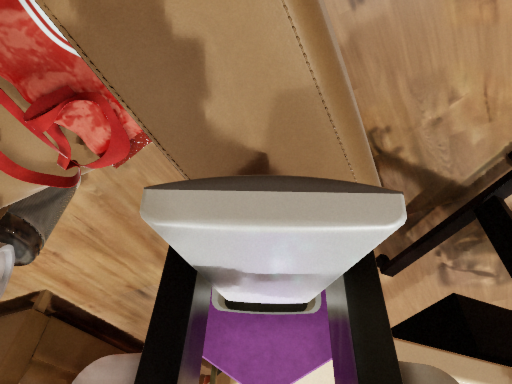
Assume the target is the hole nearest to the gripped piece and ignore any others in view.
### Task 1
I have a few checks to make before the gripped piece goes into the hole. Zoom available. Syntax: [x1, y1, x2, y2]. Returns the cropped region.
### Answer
[180, 160, 340, 320]
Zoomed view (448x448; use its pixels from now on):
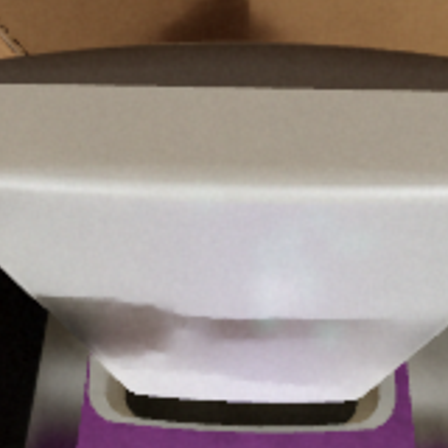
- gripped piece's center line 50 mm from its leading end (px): (247, 299)
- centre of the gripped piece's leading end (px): (245, 371)
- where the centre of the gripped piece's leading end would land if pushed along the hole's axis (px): (244, 374)
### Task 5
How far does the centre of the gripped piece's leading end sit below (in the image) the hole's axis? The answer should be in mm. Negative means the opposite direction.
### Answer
-0.4
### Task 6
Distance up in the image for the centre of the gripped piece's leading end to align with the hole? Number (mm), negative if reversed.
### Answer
-0.4
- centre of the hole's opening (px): (241, 377)
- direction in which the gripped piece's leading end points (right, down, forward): [0.03, 0.39, 0.92]
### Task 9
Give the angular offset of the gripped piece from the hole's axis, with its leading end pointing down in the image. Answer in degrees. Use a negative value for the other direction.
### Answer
3.1
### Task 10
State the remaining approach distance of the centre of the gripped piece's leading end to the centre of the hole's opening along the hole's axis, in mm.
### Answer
Can't tell exactly from nearly end-on: probably 0 to 15 mm. A look from the side would settle it.
